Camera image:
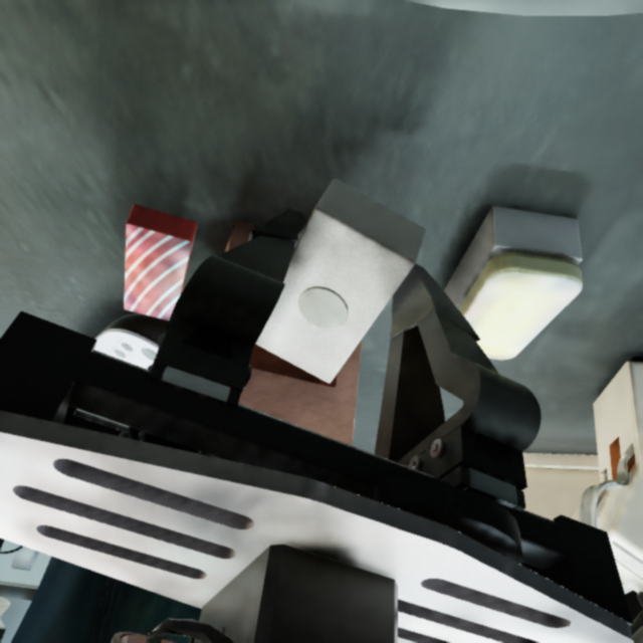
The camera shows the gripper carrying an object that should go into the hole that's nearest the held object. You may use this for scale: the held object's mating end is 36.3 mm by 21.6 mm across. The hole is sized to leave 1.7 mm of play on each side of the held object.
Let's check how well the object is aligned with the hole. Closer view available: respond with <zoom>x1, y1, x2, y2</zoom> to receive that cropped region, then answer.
<zoom>260, 200, 520, 460</zoom>
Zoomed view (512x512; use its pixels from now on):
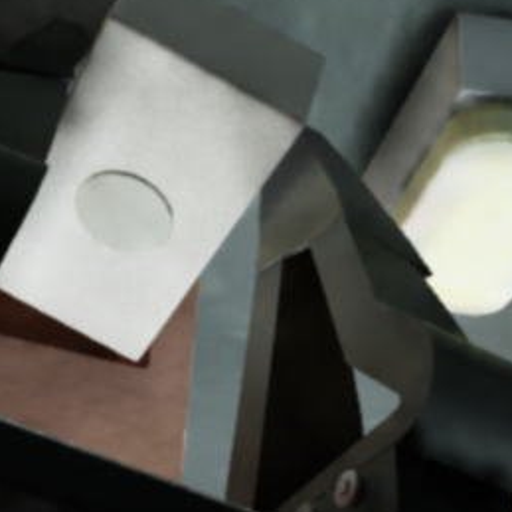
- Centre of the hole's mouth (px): (70, 297)
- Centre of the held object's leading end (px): (76, 288)
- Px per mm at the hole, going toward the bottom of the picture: 4.2
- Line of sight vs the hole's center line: 27°
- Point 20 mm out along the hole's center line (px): (98, 261)
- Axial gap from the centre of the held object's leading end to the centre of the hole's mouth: 9 mm
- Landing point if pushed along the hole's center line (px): (64, 303)
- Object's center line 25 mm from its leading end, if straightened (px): (114, 240)
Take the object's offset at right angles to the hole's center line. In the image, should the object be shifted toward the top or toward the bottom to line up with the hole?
Toward the top
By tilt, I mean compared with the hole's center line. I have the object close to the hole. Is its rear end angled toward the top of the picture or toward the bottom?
Top
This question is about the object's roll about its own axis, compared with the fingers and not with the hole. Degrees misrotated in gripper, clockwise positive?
+12°
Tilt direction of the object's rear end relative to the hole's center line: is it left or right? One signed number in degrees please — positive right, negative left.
3
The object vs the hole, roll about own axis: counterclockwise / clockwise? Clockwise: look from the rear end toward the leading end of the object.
Clockwise
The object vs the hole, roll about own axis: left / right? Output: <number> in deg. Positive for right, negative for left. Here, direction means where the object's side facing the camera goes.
-18
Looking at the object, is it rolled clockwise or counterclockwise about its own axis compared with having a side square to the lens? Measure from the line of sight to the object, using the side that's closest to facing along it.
Counterclockwise
